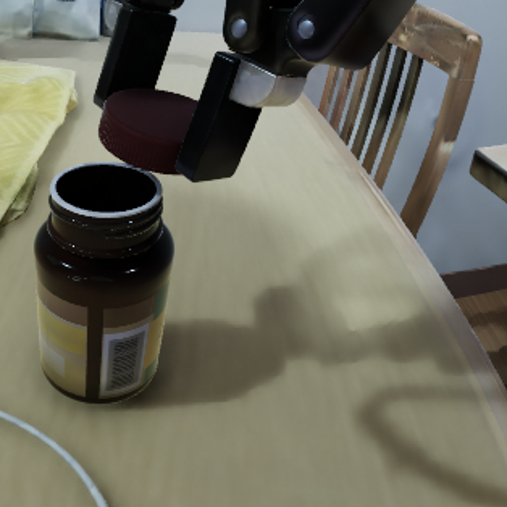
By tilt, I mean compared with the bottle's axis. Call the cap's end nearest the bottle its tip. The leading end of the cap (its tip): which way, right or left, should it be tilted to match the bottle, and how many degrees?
Right, 8.5°
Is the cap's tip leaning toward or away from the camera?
It's leaning away from the camera.
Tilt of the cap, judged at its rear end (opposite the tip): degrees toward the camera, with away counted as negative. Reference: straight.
4.4°
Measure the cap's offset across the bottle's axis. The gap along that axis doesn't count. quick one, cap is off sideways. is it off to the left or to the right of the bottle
to the right
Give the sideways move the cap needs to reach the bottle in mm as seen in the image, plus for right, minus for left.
-16 mm
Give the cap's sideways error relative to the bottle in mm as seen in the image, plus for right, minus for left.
+16 mm
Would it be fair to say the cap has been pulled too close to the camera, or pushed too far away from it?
pushed
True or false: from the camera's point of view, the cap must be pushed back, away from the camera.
False
